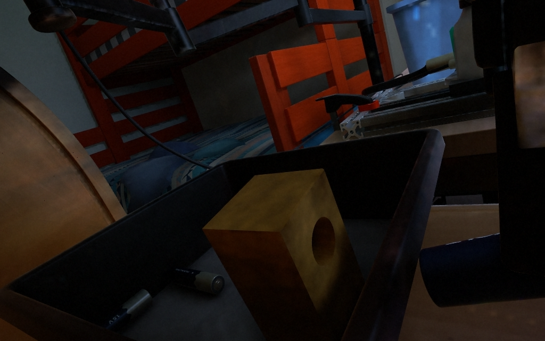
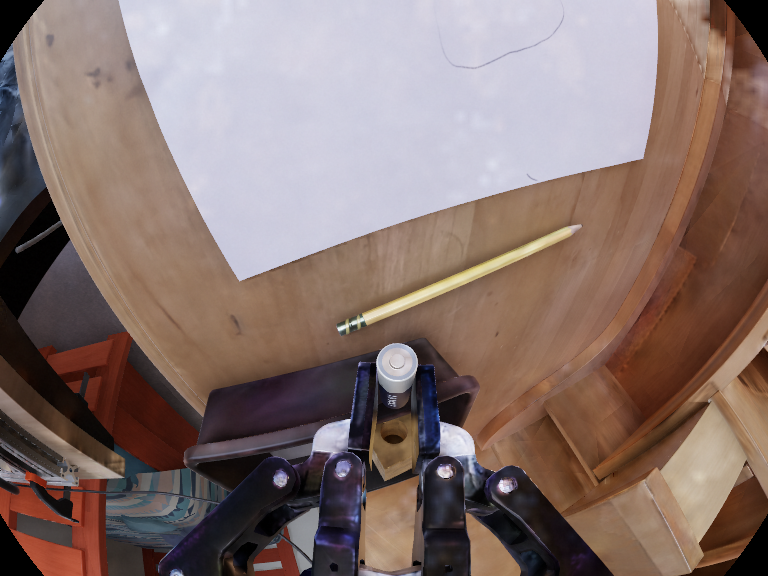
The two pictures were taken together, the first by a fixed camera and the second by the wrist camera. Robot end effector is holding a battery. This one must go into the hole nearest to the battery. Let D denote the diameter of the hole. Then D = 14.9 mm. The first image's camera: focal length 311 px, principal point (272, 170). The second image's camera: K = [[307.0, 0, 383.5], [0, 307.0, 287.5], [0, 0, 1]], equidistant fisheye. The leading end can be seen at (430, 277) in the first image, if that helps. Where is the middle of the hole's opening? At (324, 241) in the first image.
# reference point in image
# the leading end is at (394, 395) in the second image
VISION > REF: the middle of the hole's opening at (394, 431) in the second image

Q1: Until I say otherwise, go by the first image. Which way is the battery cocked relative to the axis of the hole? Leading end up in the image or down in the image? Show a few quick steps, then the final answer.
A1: Leading end at (430, 277)
10 mm back along its center line: (474, 270)
If it were straight, that would be at (478, 282)
The difference has a component of 11.8 px up in the image
At about 4.54 px/mm, that's 11.8 / 4.54 = 2.6 mm
Its tail end leans asin(2.6 / 10) = 15° that way, so its leading end points down in the image
Final answer: Down
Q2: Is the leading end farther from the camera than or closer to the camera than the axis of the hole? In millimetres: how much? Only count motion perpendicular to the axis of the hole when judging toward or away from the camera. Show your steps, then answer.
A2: The first image: leading end at (430, 277), hole at (324, 241)
The second image: leading end at (394, 395), hole at (394, 431)
Let g be the gap along the axis, d the offset away from the first image's camera, and s the offset downward in the first image
s ≈ 7.2 mm
In the first image it looks 26.5 mm out along the axis: 0.88 g + 0.47 d - 0.02 s = 26.5
In the second image it looks -0.9 mm across the axis (right is positive): -0.97 d + 0.23 s = -0.9
Solving: g = 28.9 mm, d = 2.6 mm
Final answer: 2.6 mm farther
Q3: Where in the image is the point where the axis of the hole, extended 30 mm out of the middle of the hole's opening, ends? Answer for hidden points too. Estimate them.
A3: (432, 247)
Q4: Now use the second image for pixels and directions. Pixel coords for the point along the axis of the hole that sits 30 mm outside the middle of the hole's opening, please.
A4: (395, 408)
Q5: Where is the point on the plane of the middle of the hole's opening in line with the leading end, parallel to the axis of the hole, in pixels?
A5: (393, 419)
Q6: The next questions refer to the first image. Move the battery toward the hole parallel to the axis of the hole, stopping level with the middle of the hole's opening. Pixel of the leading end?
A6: (327, 266)
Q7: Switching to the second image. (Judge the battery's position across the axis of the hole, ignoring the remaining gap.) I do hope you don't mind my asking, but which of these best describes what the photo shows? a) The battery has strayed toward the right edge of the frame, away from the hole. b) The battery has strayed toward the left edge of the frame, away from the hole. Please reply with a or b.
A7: b
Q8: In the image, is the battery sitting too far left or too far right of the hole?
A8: Left
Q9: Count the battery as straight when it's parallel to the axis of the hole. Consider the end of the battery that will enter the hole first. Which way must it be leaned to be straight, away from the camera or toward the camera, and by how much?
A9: Toward the camera, 16°
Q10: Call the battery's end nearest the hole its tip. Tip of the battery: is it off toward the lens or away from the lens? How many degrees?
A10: Away from the lens, 16°
